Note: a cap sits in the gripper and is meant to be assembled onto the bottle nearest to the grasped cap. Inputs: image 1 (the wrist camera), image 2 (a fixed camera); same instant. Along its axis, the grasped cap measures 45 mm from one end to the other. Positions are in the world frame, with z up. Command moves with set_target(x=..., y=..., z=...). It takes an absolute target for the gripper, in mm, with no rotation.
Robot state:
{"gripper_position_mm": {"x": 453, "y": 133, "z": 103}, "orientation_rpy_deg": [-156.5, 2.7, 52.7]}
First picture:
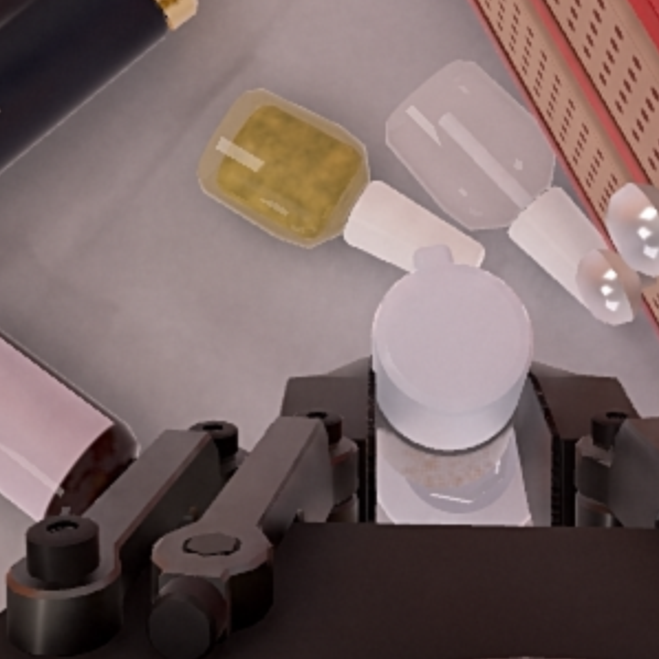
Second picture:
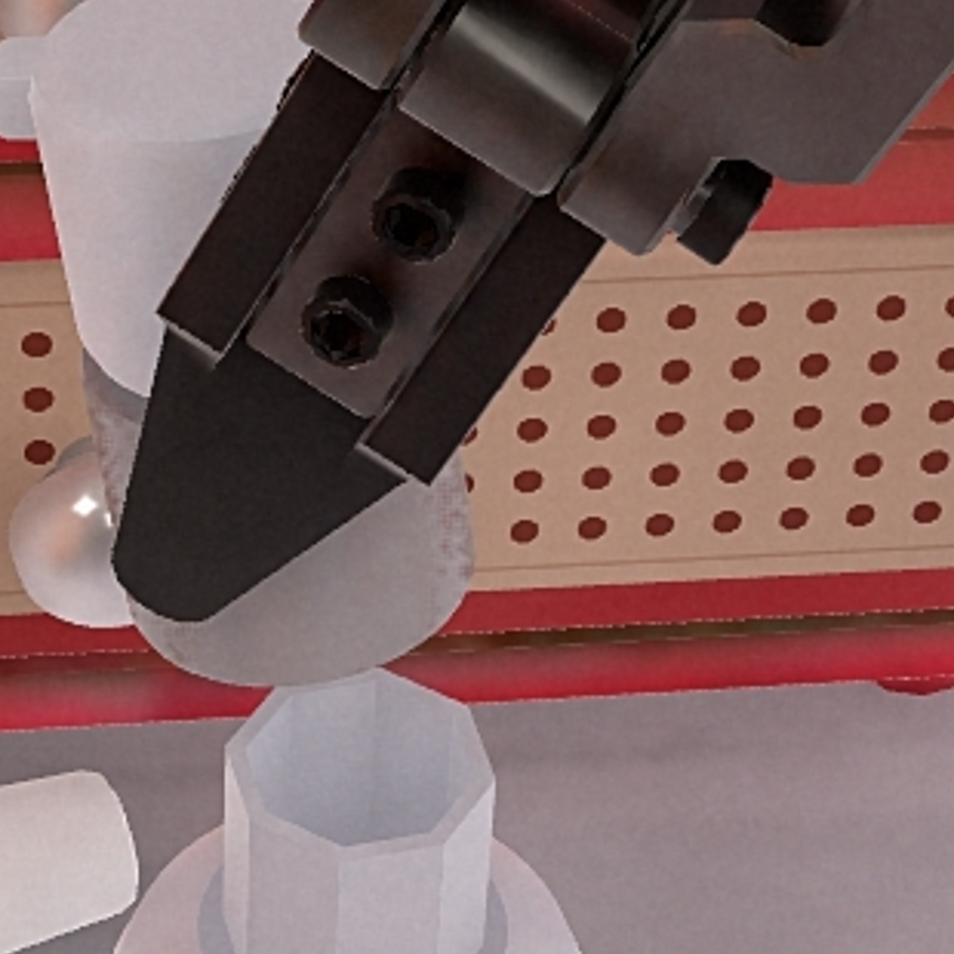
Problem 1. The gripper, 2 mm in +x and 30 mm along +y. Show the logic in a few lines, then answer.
Now at {"x": 453, "y": 133, "z": 103}
Move by {"x": 2, "y": 30, "z": 0}
x: 453 + 2 = 455
y: 133 + 30 = 163
z: 103 + 0 = 103
So: set_target(x=455, y=163, z=103)
